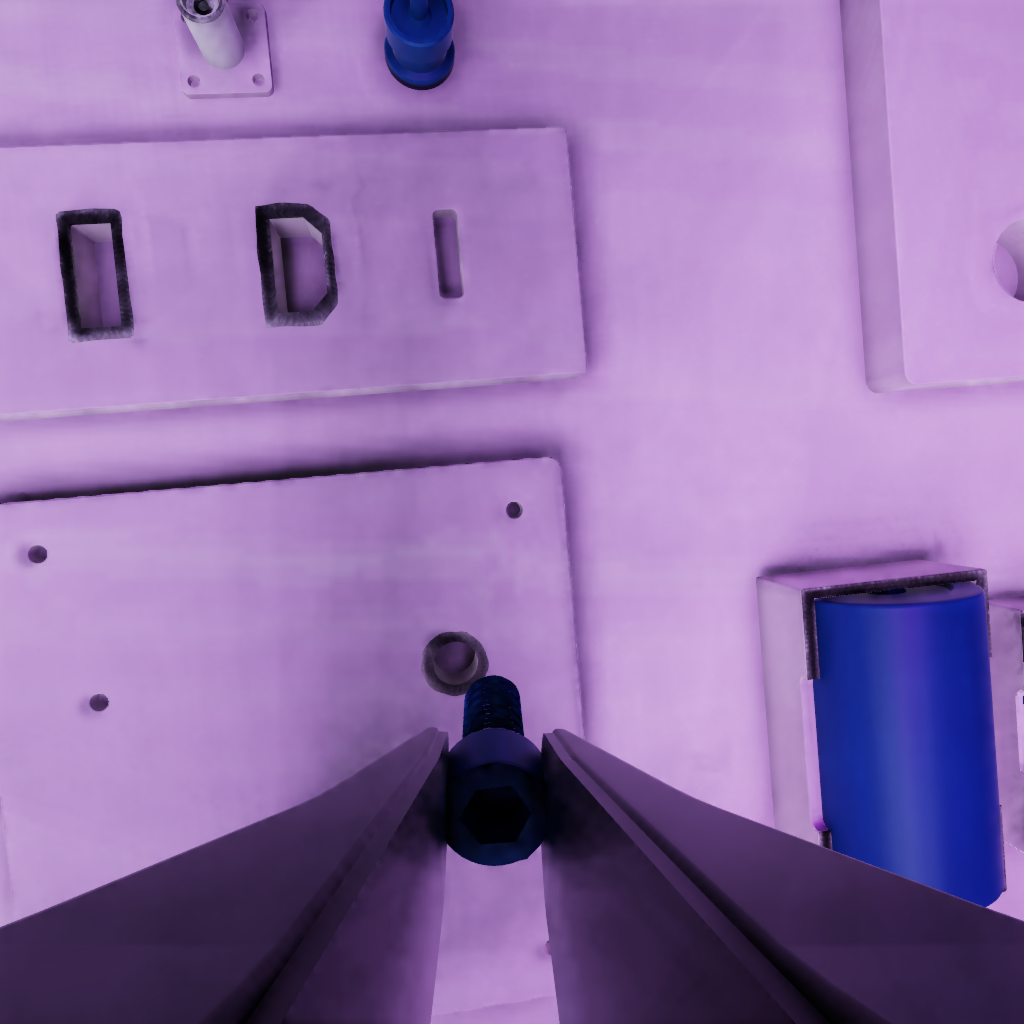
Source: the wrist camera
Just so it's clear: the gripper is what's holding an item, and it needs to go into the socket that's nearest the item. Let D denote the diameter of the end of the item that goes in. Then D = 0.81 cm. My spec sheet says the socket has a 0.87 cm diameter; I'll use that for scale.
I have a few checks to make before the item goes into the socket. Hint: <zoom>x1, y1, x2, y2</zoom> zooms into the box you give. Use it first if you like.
<zoom>280, 600, 570, 890</zoom>
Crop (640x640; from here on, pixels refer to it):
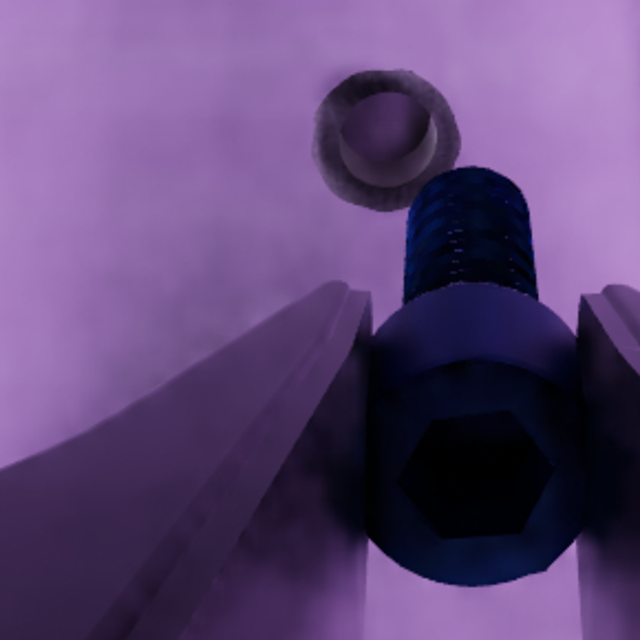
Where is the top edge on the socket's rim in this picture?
(388, 91)
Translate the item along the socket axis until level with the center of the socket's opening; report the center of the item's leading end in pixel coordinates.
(429, 95)
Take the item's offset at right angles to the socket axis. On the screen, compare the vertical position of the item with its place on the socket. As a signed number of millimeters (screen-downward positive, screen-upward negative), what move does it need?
+4.0 mm
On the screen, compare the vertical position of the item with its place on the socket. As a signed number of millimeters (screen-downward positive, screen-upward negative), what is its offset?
-4.0 mm
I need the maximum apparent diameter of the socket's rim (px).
99 px
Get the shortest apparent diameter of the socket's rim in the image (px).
96 px
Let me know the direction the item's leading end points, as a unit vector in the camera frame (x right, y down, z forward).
[-0.04, -0.19, 0.98]
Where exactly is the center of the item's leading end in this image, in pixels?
(468, 221)
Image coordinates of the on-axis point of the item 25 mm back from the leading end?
(474, 438)
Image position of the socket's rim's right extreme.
(437, 139)
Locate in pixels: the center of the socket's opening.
(388, 140)
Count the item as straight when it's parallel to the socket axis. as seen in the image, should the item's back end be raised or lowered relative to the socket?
it should be raised.
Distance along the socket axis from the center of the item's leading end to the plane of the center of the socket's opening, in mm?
Can't tell exactly from nearly end-on: roughly 30 to 46 mm. A look from the side would help.
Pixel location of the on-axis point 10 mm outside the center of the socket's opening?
(392, 168)
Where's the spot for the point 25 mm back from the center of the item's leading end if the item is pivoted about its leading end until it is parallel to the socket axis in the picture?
(511, 359)
